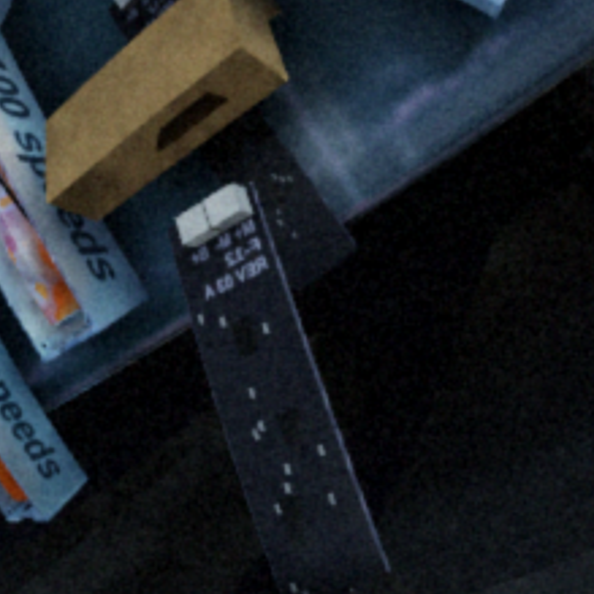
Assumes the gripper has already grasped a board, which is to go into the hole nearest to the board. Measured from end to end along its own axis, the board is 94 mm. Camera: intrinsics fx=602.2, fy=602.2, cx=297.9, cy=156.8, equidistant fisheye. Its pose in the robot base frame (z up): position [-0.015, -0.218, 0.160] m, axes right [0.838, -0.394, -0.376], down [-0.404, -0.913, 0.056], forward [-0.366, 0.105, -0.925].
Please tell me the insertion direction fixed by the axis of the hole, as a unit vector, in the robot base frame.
[-0.11, 0.88, -0.47]
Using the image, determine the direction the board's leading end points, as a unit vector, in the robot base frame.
[-0.08, 0.94, -0.33]
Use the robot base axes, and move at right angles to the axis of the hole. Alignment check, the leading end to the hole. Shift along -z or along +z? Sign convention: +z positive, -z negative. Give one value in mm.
-4
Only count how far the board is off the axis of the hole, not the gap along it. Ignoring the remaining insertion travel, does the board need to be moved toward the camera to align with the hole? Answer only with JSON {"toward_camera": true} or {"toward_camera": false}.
{"toward_camera": false}
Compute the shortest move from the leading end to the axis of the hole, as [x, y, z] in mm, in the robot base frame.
[-3.3, -2.7, -4.2]
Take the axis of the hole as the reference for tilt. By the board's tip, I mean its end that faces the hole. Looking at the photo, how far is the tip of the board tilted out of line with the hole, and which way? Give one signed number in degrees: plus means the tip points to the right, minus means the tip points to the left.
-4°
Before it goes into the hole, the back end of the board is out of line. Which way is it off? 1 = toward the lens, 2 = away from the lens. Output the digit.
2
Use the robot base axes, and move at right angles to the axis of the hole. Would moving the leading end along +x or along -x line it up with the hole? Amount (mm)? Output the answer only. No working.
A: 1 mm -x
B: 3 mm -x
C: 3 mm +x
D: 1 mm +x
B
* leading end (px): (200, 204)
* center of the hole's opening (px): (184, 122)
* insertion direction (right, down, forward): [-0.26, -0.78, 0.57]
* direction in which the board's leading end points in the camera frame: [-0.32, -0.84, 0.43]
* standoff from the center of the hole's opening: 24 mm
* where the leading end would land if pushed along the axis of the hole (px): (180, 102)
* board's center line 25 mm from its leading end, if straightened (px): (231, 339)
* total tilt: 9°
